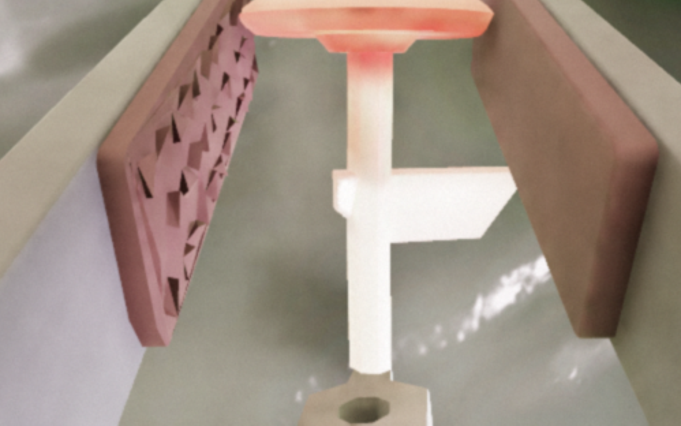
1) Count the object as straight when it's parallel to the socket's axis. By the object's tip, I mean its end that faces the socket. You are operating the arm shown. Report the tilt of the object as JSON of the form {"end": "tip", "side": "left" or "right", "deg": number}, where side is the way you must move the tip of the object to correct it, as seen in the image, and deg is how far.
{"end": "tip", "side": "right", "deg": 6.5}
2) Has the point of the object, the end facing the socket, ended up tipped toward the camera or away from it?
Away from it
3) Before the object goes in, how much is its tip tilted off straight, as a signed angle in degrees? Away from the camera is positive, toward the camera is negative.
+3.5°
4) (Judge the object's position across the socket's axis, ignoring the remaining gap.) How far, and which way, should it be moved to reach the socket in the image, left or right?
2 mm left
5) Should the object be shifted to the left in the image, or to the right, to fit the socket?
It should be shifted to the left.
